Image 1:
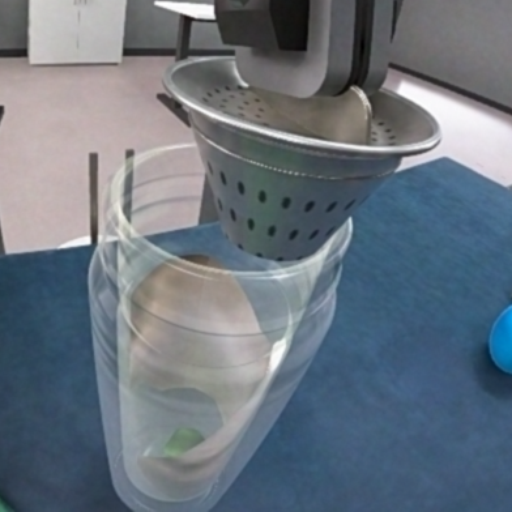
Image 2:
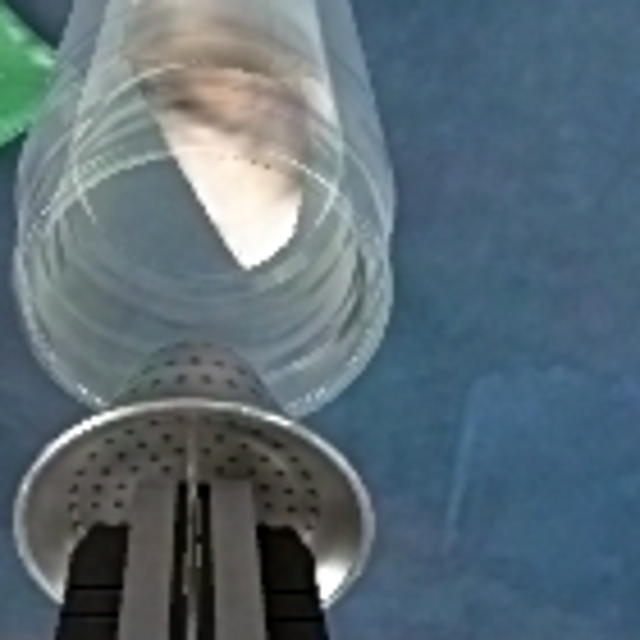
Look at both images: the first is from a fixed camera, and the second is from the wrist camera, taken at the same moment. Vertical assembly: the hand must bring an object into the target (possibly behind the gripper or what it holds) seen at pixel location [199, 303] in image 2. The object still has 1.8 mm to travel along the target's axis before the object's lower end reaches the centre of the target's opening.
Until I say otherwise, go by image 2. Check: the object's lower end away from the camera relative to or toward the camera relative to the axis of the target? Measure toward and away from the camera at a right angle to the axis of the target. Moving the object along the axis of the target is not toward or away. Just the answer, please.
away

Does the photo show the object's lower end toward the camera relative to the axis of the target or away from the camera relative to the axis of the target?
away

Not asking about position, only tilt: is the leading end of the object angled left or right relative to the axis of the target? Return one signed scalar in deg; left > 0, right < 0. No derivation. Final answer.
1

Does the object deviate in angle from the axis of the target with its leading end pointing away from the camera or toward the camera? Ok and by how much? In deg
0 deg

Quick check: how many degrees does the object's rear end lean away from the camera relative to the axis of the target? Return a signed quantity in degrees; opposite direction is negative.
0
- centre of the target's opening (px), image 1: (230, 193)
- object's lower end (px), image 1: (272, 227)
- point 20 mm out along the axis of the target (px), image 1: (245, 108)
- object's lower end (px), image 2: (195, 392)
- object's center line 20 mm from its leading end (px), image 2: (193, 493)
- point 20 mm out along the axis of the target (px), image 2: (195, 398)
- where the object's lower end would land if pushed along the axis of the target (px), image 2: (195, 384)
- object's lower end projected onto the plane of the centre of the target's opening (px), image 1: (270, 234)
